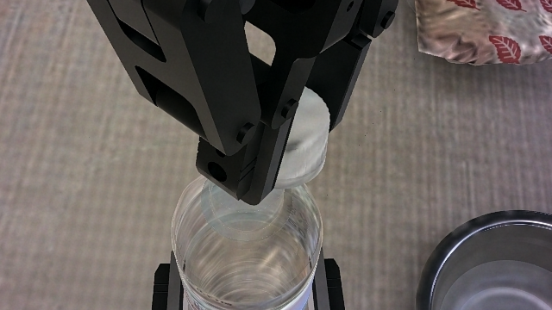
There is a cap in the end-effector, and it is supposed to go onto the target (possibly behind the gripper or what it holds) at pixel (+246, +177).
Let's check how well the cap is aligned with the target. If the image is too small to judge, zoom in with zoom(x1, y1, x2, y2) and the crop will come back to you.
zoom(180, 50, 400, 270)
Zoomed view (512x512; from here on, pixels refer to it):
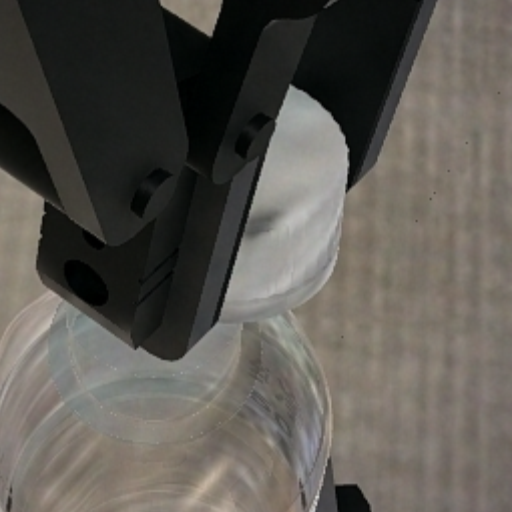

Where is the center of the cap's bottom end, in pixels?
(220, 235)

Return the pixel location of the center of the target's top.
(154, 295)

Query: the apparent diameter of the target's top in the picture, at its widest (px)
182

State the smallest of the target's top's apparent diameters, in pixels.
160

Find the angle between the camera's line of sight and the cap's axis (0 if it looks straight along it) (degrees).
44.3

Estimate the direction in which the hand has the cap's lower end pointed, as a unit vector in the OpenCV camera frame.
[-0.05, 0.69, 0.72]

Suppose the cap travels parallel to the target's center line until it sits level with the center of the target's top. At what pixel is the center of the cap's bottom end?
(215, 295)

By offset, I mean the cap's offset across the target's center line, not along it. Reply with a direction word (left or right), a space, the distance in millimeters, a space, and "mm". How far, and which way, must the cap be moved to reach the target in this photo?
left 8.4 mm

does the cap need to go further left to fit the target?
yes

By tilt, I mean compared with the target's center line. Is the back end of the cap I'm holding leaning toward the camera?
No.

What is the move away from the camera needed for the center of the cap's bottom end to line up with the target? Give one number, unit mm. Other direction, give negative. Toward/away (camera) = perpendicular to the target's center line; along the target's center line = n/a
-0.5

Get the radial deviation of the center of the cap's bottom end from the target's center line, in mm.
8.4
